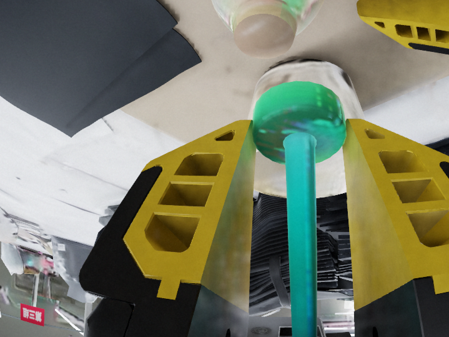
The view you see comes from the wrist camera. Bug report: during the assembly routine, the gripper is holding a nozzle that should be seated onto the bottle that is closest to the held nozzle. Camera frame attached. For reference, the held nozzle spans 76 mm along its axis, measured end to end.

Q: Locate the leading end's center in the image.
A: (298, 114)
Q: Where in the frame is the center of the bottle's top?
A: (263, 37)
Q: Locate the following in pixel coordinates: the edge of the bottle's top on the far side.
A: (264, 59)
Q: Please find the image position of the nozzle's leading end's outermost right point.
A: (342, 114)
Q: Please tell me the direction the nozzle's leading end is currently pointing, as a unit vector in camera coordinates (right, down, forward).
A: [-0.02, -0.76, 0.65]
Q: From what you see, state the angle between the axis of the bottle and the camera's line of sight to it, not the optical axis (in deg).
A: 41°
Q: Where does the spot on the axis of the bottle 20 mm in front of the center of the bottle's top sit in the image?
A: (261, 74)
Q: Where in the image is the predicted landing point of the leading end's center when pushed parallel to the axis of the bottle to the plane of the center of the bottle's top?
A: (296, 52)
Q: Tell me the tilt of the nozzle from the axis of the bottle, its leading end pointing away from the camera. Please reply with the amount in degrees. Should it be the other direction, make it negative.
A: +9
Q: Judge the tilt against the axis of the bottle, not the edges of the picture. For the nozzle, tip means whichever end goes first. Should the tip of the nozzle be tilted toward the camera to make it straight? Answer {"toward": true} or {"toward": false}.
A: {"toward": true}
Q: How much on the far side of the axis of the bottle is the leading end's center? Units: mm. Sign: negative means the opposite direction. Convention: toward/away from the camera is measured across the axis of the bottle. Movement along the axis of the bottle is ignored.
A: +8.0
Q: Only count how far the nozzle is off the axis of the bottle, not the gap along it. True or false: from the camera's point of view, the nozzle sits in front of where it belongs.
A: False
